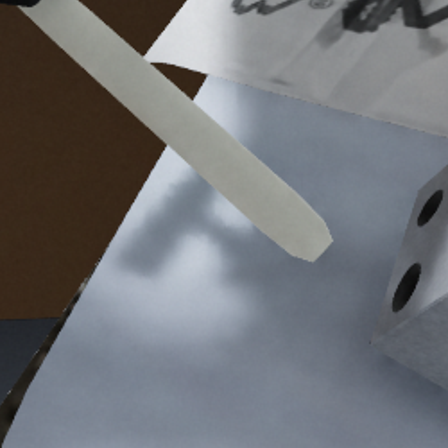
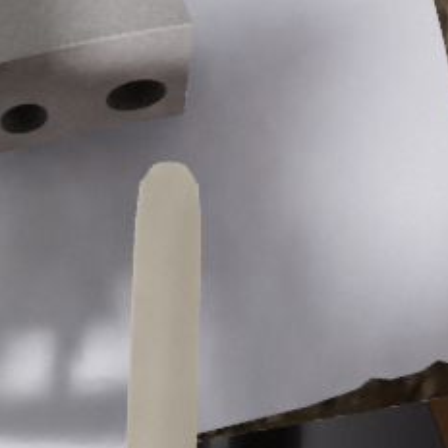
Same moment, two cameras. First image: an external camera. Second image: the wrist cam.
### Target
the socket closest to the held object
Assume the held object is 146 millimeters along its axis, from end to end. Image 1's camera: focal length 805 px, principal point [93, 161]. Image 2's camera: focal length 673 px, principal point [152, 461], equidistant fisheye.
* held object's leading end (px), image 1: [323, 251]
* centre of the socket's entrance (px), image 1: [406, 287]
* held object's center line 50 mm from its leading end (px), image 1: [154, 100]
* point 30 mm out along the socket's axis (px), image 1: [283, 217]
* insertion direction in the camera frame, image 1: [0.86, 0.50, -0.08]
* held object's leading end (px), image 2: [169, 168]
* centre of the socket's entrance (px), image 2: [136, 95]
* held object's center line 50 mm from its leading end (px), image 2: [162, 418]
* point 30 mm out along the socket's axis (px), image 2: [172, 215]
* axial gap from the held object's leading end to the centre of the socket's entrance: 19.1 mm
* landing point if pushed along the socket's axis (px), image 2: [147, 95]
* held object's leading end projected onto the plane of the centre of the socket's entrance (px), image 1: [402, 296]

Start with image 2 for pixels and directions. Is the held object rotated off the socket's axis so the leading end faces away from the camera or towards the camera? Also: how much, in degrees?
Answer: away, 3°

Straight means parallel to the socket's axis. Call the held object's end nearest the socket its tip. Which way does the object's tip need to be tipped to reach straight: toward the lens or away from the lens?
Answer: Toward the lens, by 3°.

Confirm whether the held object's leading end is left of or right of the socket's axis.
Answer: right

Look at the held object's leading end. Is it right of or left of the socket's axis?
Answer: right

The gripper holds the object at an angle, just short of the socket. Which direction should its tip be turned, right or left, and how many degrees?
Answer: Left, 15 degrees

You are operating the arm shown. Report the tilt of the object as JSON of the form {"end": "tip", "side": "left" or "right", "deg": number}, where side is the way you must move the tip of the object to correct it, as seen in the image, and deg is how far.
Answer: {"end": "tip", "side": "left", "deg": 15}

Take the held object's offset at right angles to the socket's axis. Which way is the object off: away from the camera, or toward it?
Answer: away

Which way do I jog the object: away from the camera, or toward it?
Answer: toward

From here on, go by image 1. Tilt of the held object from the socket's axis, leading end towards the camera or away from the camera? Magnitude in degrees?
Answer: towards, 9°

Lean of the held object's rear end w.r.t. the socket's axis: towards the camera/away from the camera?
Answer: away
